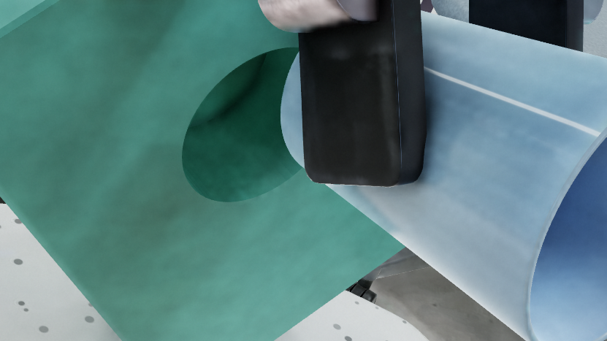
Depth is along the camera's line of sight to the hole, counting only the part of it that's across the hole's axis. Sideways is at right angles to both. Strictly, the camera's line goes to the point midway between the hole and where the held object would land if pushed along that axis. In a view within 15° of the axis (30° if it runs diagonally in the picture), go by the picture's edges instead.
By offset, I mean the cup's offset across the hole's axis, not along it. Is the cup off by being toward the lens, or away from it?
Toward the lens, 12.8 mm.

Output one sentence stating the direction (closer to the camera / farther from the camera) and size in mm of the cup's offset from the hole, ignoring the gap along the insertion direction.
The cup is 12.8 mm closer to the camera.

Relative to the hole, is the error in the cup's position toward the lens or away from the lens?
Toward the lens

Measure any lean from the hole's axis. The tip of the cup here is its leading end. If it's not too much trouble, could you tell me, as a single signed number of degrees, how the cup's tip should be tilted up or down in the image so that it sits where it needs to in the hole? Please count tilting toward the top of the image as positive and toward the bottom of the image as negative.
+11°

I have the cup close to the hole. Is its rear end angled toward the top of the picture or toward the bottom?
Top

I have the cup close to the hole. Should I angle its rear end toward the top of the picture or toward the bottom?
Bottom

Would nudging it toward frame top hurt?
Yes

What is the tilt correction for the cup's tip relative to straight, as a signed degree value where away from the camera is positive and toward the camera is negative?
-6°

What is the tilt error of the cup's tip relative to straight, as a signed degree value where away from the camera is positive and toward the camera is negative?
+6°

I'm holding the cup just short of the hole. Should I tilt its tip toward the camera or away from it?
Toward the camera.
